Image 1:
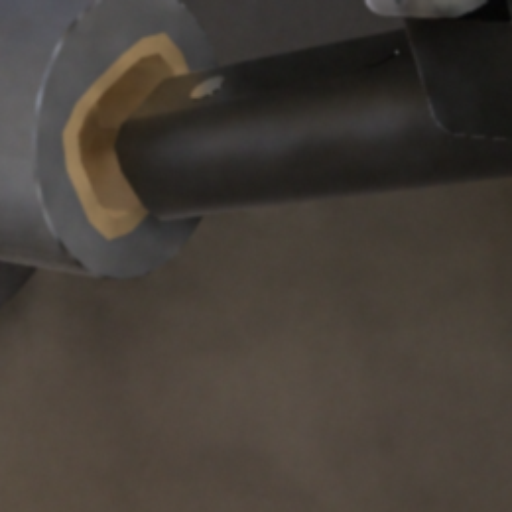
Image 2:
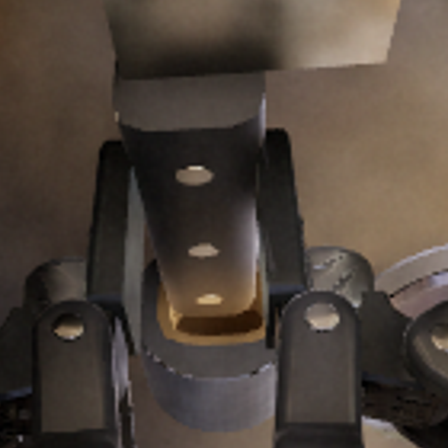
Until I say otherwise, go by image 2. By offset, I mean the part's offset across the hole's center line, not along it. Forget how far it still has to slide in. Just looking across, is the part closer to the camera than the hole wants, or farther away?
farther away
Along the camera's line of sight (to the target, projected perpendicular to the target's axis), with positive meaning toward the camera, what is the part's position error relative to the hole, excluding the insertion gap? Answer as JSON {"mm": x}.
{"mm": -4}
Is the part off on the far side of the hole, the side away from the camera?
Yes
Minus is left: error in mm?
-2 mm
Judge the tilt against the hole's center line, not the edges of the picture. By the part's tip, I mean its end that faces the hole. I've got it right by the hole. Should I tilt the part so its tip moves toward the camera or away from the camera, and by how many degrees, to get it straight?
Tip toward the camera, 14°
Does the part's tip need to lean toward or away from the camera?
It needs to lean toward the camera.
